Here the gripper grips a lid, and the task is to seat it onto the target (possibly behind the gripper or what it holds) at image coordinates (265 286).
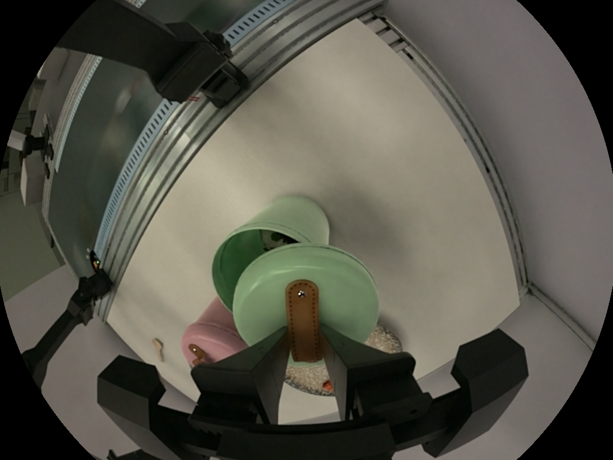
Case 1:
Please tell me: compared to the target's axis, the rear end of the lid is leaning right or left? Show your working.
Leading end at (306, 308)
30 mm back along its center line: (307, 336)
If it were straight, that would be at (302, 335)
The difference has a component of 5.9 px right
At about 1.48 px/mm, that's 5.9 / 1.48 = 4.0 mm
Its rear end leans asin(4.0 / 30) = 8° that way, so its leading end points left
Answer: right
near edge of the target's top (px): (280, 230)
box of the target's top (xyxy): [210, 227, 327, 331]
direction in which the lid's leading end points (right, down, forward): [-0.03, -0.33, 0.94]
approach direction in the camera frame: [0.09, -0.30, 0.95]
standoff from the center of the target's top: 13.8 mm
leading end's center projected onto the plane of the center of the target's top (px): (307, 298)
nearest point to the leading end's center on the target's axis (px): (261, 295)
